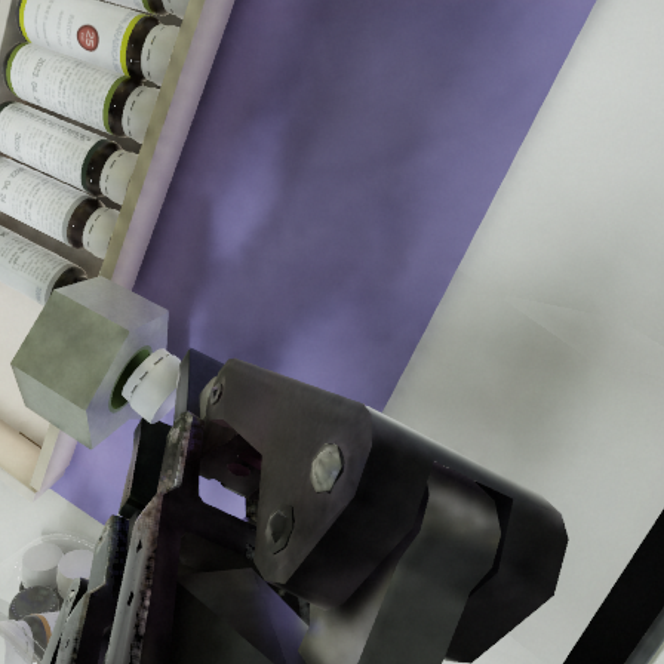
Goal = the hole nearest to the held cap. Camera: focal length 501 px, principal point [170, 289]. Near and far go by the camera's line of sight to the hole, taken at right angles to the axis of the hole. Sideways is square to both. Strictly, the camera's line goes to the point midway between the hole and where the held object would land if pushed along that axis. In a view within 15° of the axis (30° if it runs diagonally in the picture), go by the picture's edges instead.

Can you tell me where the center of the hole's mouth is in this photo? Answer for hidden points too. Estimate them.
[131, 379]

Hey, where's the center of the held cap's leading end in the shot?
[143, 372]

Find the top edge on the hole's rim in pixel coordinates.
[148, 350]

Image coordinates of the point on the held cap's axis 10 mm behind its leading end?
[165, 392]

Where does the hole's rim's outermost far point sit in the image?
[140, 383]

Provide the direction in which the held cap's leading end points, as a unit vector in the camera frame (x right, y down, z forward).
[-0.74, -0.60, 0.30]

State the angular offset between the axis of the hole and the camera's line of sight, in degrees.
71.2

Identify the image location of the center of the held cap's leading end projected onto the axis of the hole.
[140, 384]

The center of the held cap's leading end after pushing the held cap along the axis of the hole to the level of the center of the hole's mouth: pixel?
[134, 366]

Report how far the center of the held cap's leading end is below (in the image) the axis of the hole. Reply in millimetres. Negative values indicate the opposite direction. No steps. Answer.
-4.0

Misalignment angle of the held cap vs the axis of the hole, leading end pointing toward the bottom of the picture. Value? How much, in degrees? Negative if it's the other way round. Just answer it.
-11.9

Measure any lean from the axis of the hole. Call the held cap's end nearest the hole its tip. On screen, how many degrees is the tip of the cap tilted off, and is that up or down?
11.9°, up
